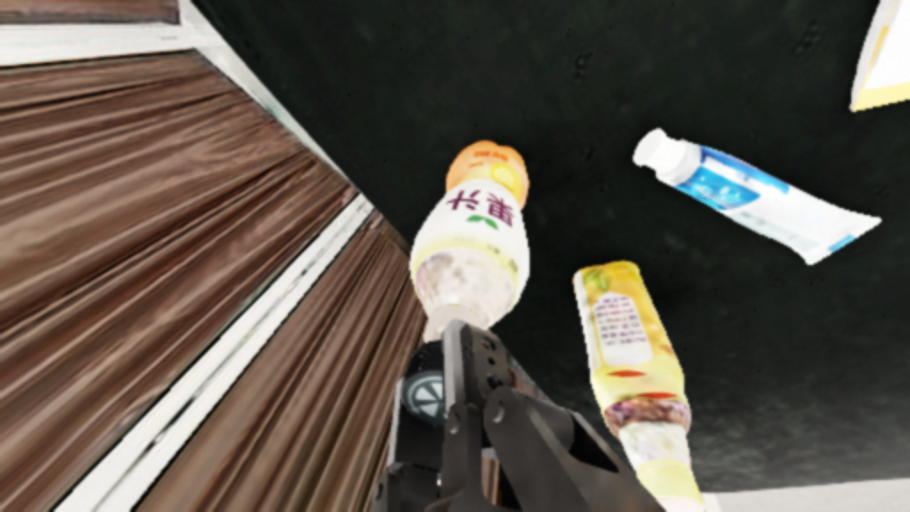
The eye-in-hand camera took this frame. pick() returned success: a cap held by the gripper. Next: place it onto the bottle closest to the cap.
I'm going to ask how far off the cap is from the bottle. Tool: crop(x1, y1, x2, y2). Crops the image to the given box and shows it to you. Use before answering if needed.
crop(350, 270, 530, 450)
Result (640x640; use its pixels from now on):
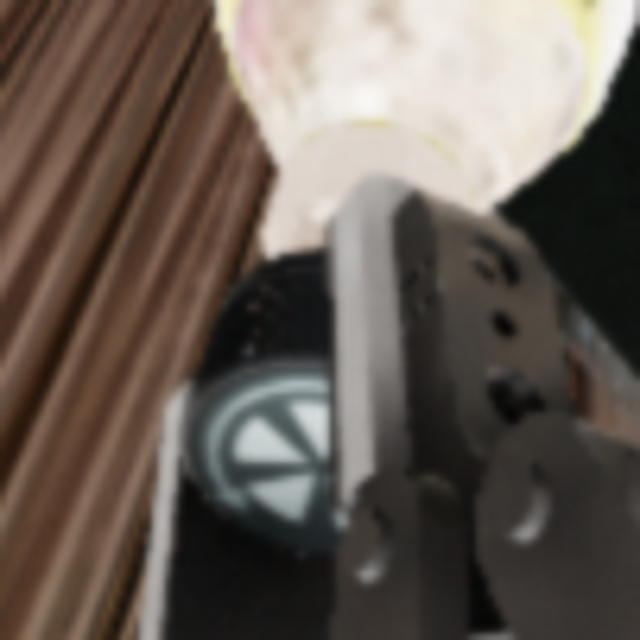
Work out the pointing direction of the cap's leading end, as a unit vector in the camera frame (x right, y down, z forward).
[0.14, -0.45, 0.88]
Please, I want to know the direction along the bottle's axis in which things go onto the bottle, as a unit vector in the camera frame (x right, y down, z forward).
[0.17, -0.57, 0.80]
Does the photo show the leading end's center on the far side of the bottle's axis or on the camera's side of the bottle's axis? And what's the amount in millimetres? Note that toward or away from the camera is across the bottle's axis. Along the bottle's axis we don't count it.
Far side, 2.5 mm
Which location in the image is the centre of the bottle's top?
(361, 267)
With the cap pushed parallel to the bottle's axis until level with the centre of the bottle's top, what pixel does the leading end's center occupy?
(362, 281)
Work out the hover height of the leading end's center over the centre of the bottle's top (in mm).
10.5 mm
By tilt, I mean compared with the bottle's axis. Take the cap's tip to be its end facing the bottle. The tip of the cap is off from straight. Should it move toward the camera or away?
toward
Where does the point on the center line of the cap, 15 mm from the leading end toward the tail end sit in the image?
(323, 458)
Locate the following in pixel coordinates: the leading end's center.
(346, 352)
